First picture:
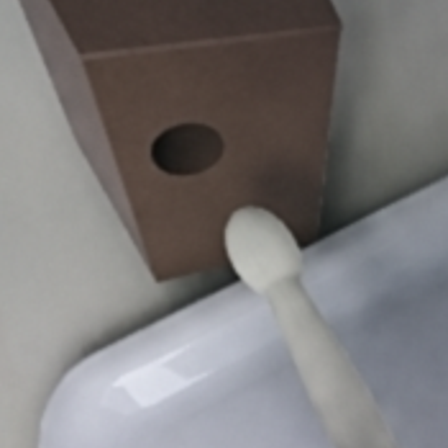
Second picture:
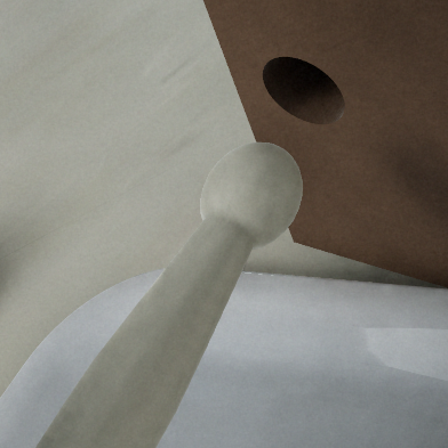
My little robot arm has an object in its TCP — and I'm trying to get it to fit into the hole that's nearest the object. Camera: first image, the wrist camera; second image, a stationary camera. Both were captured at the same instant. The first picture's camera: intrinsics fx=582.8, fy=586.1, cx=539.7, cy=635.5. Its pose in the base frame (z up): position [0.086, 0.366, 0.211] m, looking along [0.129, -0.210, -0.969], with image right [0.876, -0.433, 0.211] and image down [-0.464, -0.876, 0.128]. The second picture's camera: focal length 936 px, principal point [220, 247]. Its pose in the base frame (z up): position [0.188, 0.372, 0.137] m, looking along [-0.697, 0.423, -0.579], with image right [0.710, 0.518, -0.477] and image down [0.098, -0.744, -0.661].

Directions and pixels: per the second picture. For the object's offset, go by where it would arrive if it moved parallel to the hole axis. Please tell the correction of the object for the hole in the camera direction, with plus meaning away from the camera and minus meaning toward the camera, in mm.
+3.6 mm
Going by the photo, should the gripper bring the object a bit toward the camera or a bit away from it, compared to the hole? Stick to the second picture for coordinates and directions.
A bit away from the camera, 3.6 mm.
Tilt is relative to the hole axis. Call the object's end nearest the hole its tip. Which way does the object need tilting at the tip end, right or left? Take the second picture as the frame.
Right
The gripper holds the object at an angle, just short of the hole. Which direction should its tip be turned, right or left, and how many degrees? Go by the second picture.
Right, 3.1 degrees
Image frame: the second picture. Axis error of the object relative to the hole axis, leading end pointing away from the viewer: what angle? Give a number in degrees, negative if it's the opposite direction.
-2.0
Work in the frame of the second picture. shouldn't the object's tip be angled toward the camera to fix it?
no
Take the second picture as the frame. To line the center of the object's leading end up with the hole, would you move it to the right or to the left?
left
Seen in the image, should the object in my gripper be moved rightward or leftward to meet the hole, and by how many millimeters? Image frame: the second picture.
Leftward, 2.5 mm
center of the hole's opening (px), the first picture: [188, 150]
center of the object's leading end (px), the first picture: [242, 211]
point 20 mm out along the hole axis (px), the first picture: [237, 242]
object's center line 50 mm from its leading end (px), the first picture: [354, 422]
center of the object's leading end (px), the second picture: [278, 151]
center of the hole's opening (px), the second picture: [302, 91]
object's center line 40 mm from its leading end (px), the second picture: [152, 358]
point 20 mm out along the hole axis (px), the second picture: [243, 174]
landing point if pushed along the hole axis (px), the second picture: [322, 89]
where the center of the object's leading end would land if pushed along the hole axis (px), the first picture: [206, 142]
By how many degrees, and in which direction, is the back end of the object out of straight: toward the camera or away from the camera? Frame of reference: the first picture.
3.7°, away from the camera
